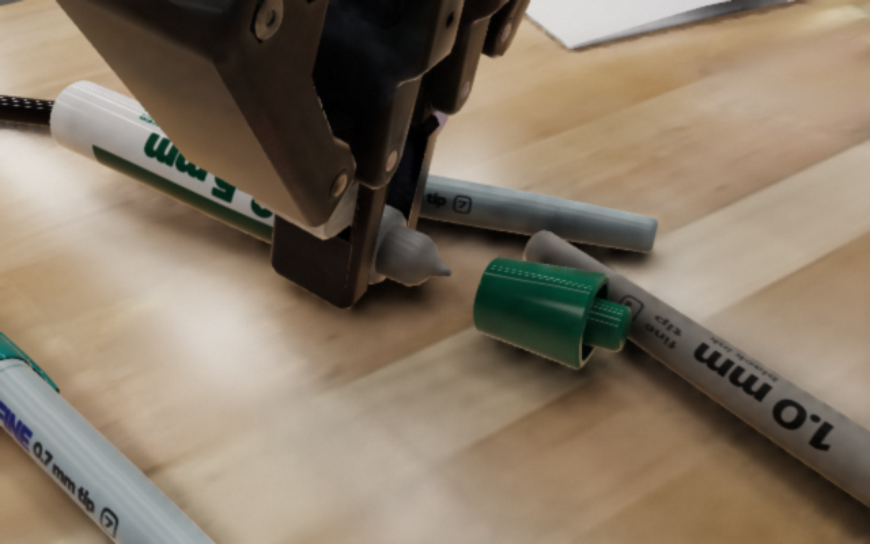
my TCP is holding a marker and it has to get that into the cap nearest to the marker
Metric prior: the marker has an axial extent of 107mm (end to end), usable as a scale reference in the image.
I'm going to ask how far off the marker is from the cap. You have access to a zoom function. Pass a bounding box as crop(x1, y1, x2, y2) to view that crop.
crop(370, 180, 640, 450)
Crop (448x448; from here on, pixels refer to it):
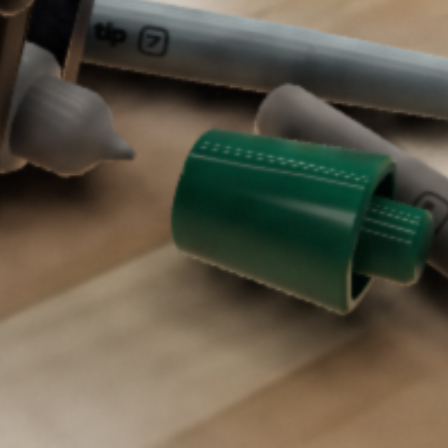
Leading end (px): (135, 156)
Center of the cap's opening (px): (197, 189)
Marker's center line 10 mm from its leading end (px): (68, 128)
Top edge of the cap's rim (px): (213, 133)
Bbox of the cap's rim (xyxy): [173, 134, 220, 245]
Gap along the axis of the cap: 11.8 mm
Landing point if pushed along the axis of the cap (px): (219, 181)
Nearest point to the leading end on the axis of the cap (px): (110, 164)
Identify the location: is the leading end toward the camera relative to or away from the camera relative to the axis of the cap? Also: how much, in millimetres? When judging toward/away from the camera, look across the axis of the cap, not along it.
7.6 mm away
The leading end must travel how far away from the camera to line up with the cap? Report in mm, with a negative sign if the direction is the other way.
-7.6
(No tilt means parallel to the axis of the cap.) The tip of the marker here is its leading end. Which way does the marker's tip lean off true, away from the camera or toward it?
Away
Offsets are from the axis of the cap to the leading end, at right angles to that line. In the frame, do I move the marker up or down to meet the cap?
down
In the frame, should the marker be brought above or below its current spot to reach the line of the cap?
Below
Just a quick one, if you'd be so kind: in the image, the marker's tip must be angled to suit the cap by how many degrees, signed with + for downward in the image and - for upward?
-7°
